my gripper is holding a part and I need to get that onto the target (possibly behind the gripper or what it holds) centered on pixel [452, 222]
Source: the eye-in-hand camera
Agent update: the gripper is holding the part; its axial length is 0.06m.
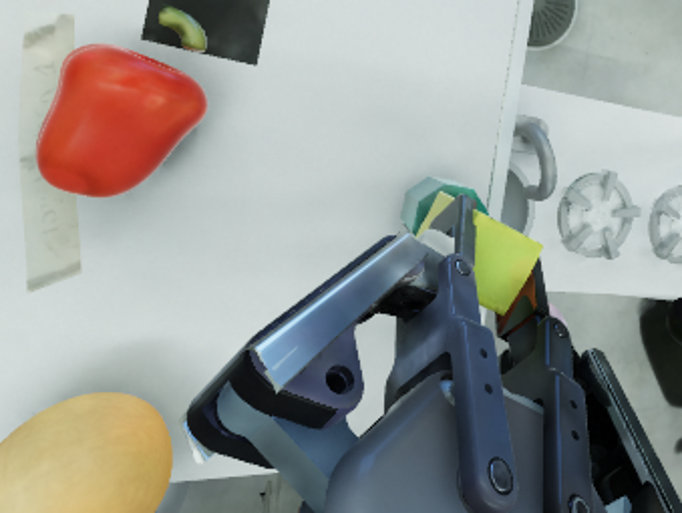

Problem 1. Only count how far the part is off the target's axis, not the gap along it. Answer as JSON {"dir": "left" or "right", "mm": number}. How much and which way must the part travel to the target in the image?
{"dir": "right", "mm": 2.7}

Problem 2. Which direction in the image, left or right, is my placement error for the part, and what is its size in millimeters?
Left, 2.7 mm

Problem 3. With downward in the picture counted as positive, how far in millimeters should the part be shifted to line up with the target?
-2.6 mm

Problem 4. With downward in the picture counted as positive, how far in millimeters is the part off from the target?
+2.6 mm

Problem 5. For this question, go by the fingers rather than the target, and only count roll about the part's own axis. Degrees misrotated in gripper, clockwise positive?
-6.2°
